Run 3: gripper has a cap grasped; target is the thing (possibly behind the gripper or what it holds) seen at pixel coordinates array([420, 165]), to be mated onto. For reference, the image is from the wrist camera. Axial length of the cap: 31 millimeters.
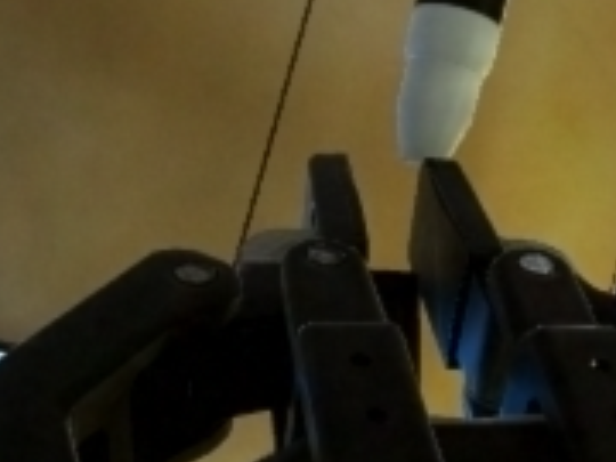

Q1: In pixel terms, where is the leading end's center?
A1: [377, 269]

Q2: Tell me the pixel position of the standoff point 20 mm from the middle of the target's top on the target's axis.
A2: [392, 270]

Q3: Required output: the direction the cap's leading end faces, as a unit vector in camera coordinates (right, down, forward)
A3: [0.06, -1.00, 0.04]

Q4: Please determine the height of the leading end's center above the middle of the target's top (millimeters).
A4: 20.7 mm

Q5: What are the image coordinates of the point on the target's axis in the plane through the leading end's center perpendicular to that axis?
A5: [391, 274]

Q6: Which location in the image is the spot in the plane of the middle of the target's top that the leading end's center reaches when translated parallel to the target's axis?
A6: [407, 160]

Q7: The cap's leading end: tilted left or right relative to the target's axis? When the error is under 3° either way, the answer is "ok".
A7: Left

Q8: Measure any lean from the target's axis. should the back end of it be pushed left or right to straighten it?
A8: left

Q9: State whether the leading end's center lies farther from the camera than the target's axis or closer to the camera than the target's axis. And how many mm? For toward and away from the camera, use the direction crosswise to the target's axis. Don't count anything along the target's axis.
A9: Can't tell exactly from this view: probably between 9.0 mm closer and 11.0 mm farther. I'd look again from closer, or from another side.

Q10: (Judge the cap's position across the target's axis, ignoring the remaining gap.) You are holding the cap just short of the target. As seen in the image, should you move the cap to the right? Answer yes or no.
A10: Yes

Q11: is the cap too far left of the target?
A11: yes
